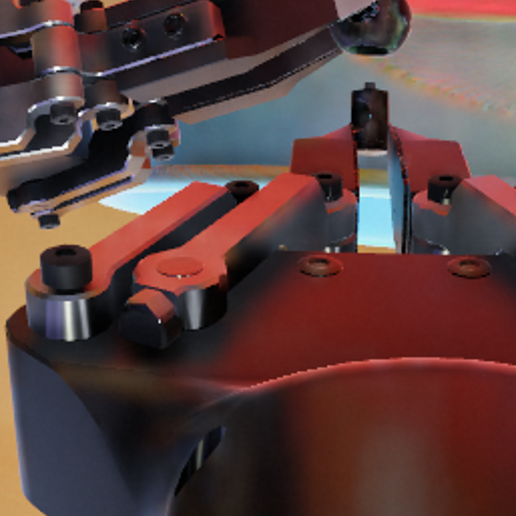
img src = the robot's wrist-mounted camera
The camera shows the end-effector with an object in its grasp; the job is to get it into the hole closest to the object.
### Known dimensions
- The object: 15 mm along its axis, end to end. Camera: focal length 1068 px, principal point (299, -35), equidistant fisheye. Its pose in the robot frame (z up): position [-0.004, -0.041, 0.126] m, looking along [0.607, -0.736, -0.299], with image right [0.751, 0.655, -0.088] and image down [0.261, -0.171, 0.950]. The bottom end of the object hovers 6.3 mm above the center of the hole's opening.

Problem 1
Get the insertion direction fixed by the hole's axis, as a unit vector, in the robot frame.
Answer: [0.00, 0.00, -1.00]

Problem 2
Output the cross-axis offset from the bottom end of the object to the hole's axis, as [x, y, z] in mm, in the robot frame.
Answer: [-3.6, 2.3, 0.0]

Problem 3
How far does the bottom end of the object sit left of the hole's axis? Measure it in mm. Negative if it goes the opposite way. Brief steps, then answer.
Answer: Leading end at (370, 83), hole at (368, 50)
Gap along the axis ≈ 6.3 mm
Pushed straight in, it lands at (372, 55)
Its miss has a component of 4.4 px right
Scale that way ≈ 4.58 px/mm
Offset = 4.4 / 4.58 = 1.0 mm
So: -1.0

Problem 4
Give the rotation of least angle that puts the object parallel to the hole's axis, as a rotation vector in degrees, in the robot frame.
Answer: [3, -3, 0]

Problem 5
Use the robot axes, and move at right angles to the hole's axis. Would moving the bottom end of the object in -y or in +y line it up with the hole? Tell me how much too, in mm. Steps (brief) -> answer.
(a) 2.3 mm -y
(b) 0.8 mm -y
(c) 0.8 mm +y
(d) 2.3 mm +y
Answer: Move right ≈ -1.0 mm, along [0.72, 0.69, 0.00]
Move away from the camera ≈ -4.1 mm, along [0.69, -0.72, 0.00]
y: -1.0 × 0.69 + -4.1 × -0.72 = 2.3 mm
So: d

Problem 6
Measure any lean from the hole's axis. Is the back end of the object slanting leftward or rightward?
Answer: It slants rightward.

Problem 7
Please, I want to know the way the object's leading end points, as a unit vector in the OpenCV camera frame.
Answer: [0.02, -0.95, 0.31]

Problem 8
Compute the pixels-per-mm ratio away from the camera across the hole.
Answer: 1.1

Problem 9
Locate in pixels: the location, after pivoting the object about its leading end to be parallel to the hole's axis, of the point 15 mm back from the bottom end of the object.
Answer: (364, 151)
